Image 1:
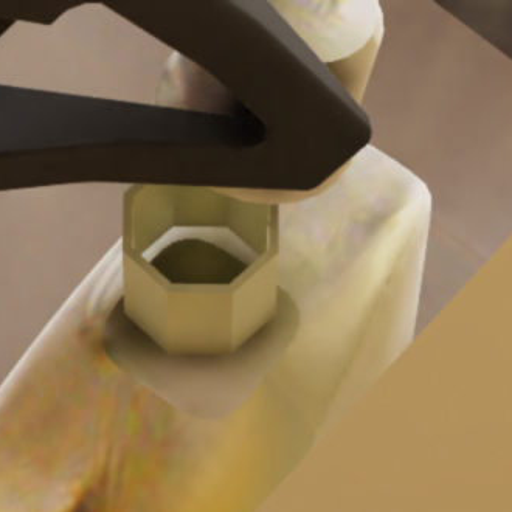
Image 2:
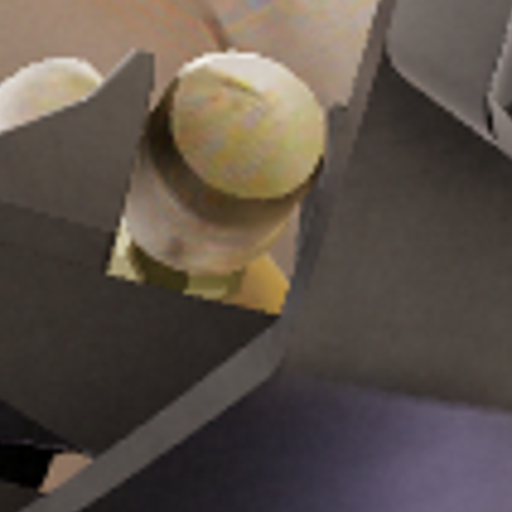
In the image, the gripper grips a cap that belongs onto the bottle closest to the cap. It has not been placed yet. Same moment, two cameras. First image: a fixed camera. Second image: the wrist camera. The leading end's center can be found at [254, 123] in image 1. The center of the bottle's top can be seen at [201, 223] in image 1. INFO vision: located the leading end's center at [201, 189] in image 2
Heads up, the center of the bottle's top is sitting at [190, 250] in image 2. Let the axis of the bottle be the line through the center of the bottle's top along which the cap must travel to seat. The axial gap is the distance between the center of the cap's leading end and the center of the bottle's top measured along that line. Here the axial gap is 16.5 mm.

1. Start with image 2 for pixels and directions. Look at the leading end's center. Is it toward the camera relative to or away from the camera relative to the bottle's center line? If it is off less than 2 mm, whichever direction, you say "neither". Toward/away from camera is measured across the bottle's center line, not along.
Toward
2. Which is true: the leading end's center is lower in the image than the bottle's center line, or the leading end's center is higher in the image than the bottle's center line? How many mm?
Higher, 10.2 mm
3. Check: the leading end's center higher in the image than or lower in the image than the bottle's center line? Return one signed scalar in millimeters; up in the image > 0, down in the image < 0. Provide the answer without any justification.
10.2
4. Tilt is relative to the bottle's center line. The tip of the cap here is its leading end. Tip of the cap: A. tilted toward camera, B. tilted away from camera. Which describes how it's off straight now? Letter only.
B
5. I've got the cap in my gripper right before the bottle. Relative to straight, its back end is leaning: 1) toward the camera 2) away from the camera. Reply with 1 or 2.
1
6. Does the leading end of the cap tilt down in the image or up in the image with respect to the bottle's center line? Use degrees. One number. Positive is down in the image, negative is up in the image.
16
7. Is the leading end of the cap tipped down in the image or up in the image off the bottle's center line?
Down
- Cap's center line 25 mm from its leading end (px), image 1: [294, 7]
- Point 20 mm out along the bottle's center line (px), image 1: [202, 159]
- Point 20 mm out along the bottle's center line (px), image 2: [241, 244]
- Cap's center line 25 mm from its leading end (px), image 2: [245, 129]
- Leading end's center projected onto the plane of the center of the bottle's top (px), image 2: [163, 197]
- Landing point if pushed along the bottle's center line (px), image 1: [252, 176]
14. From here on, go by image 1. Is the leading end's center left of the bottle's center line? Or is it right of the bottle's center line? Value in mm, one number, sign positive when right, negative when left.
7.3
